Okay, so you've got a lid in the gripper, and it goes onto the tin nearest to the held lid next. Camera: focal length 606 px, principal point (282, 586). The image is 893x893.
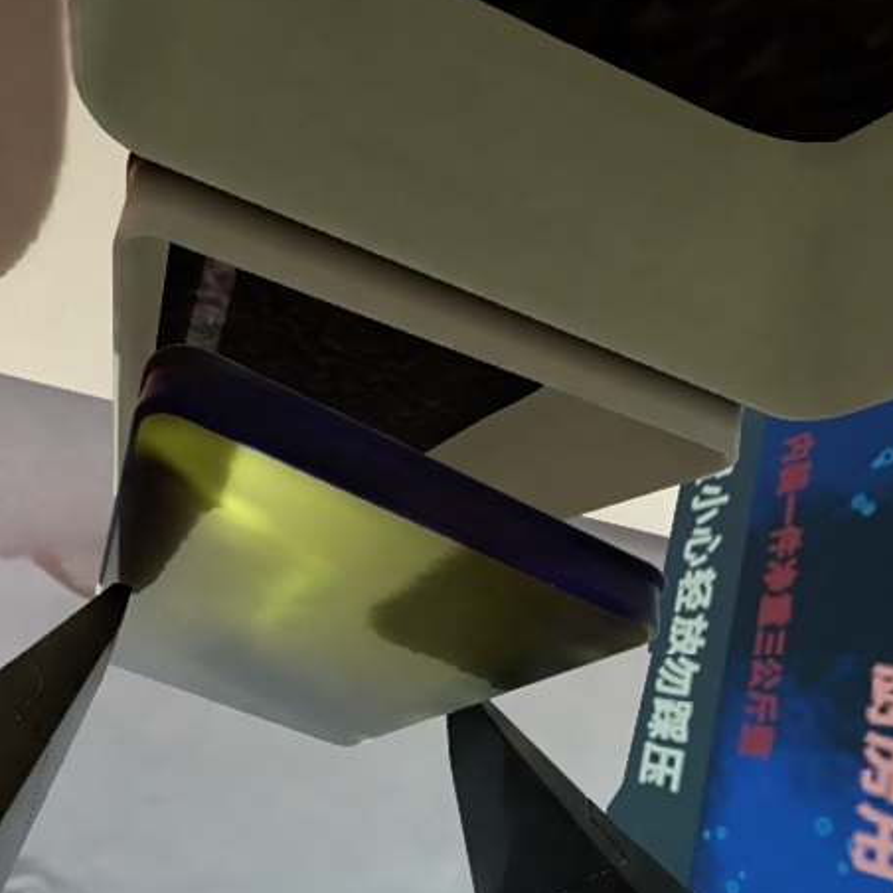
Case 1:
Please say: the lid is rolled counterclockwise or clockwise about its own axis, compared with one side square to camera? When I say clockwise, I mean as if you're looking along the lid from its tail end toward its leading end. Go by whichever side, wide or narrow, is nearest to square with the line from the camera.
Clockwise
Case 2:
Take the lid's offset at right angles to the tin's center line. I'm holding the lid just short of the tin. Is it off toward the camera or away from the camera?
It's off away from the camera.
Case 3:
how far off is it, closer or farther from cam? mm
farther, 19 mm
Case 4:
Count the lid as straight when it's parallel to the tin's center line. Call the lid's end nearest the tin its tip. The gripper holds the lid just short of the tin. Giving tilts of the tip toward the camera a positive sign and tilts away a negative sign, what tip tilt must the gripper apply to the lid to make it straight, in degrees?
+18.4°
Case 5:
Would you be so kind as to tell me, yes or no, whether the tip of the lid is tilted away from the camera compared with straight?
Yes
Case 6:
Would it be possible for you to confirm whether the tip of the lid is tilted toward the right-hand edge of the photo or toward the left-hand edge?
It is tilted toward the right-hand edge.
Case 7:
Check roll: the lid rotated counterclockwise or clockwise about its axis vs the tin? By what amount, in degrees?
0.7° clockwise
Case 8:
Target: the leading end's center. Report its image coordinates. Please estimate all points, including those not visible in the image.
(298, 607)
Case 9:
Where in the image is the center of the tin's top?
(319, 488)
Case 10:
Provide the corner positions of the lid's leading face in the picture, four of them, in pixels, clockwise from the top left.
(156, 319), (691, 578), (354, 721), (90, 623)
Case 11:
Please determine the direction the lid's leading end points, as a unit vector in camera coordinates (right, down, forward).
[0.24, -0.85, 0.47]
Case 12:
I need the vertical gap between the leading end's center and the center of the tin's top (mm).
24
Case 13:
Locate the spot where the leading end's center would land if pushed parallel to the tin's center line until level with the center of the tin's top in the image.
(318, 513)
